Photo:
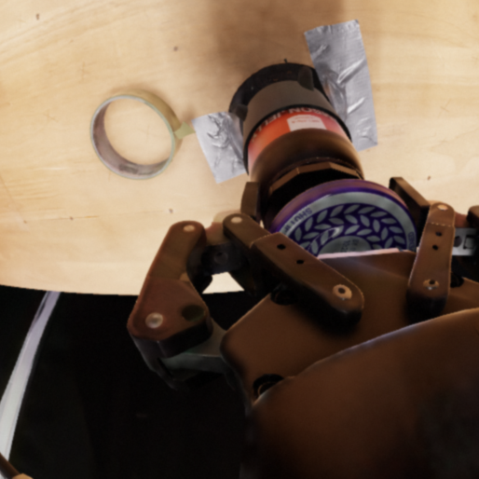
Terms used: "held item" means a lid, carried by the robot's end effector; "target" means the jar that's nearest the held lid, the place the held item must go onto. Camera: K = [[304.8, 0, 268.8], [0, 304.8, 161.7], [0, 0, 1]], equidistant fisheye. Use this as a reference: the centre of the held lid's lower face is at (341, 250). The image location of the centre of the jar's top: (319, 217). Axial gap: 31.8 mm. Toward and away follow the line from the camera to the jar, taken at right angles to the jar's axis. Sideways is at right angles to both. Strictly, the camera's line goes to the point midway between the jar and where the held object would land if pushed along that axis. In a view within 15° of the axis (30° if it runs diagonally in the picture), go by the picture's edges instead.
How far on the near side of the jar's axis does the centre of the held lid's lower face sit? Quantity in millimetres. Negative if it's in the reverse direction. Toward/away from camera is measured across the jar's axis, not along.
6.3
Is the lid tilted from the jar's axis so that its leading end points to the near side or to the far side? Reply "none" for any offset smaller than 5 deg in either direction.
far side
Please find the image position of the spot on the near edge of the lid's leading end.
(320, 183)
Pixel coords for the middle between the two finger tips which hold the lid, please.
(322, 190)
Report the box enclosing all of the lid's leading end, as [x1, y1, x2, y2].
[263, 178, 413, 304]
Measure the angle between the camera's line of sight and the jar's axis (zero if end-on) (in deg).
42.0
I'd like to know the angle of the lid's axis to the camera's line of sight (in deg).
37.9
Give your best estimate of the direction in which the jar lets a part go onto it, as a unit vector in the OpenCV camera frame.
[-0.07, -0.49, 0.87]
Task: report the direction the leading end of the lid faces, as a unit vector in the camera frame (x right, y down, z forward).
[0.00, -0.33, 0.95]
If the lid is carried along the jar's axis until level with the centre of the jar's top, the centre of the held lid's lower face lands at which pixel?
(325, 205)
